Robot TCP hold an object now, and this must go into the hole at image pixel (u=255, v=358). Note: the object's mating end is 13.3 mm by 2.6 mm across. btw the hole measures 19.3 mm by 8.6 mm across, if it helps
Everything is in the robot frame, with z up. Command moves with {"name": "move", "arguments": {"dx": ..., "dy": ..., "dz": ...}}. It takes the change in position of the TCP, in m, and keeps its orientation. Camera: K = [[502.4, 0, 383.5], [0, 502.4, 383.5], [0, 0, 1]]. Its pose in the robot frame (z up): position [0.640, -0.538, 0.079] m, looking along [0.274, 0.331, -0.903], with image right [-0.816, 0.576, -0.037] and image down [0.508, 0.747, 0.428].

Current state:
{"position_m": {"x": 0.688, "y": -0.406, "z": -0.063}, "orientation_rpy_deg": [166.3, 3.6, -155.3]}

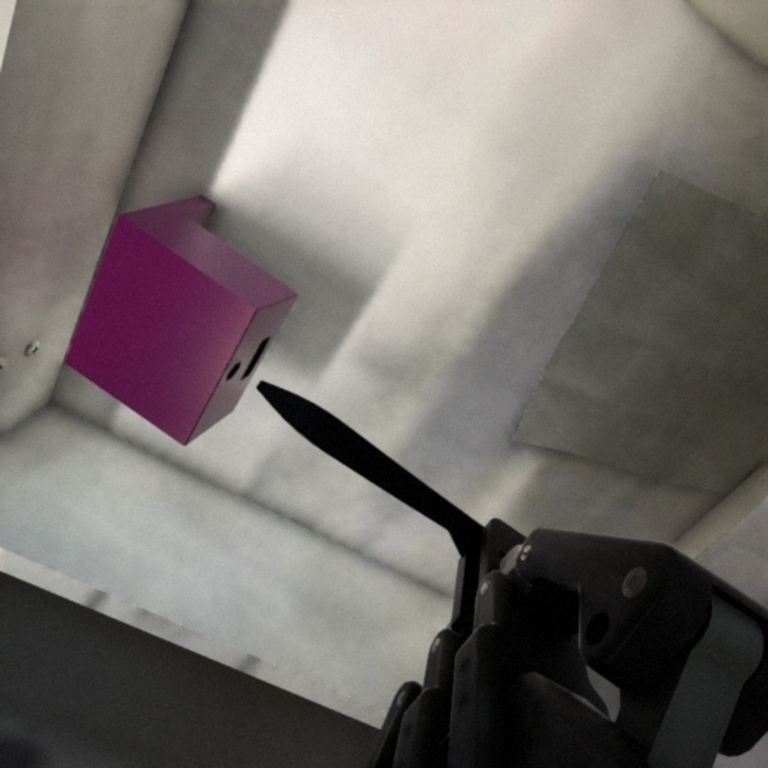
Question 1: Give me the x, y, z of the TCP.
{"x": 0.688, "y": -0.406, "z": -0.063}
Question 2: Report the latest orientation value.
[166.3, 3.6, -155.3]
